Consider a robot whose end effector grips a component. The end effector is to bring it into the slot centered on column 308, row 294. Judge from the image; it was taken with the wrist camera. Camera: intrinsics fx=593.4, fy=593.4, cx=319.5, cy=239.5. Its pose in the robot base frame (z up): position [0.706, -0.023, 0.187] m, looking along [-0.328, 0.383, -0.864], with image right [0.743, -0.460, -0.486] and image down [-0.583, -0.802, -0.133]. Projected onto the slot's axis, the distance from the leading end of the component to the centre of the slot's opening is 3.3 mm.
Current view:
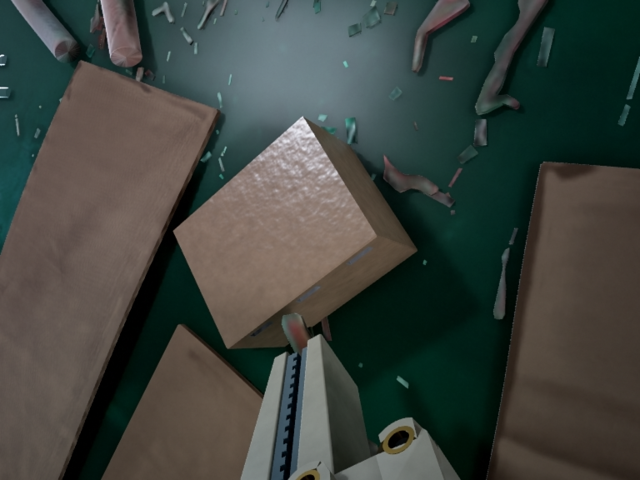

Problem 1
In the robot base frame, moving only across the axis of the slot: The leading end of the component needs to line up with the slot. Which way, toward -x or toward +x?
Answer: +x

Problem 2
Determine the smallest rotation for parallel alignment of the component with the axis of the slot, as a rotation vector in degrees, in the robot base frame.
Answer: [-8, 0, 3]

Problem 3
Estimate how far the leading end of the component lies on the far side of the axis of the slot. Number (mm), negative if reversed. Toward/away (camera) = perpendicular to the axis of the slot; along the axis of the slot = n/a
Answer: -3.2

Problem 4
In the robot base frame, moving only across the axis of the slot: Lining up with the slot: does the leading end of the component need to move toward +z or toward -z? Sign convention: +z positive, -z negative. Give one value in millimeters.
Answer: -6.6

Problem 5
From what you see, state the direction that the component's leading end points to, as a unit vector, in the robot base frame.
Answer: [0.04, 0.99, 0.13]

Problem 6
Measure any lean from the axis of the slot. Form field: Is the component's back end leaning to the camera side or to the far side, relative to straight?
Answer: The back end leans 8.1° to the far side.

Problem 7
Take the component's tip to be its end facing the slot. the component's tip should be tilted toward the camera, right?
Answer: no

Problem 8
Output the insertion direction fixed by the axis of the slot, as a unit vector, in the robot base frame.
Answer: [0.00, 1.00, 0.00]

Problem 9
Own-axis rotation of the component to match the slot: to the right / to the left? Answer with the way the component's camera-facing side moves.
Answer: left
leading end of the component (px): [287, 313]
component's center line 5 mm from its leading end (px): [295, 328]
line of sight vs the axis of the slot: 71.5 degrees
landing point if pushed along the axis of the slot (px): [282, 304]
